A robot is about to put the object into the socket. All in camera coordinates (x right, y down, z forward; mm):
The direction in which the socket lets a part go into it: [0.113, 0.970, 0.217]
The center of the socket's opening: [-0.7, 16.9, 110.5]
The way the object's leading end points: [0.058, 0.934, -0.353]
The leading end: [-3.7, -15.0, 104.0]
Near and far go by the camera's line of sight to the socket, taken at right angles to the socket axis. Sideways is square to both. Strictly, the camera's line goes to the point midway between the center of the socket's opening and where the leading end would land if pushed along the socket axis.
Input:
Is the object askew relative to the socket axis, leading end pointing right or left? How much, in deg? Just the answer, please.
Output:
Left, 4 degrees
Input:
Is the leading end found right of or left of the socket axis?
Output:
Right
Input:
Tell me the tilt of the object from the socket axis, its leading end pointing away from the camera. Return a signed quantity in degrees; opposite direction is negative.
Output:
-33
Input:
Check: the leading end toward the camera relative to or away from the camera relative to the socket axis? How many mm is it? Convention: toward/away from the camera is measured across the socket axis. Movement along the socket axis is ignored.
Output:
Away, 1 mm
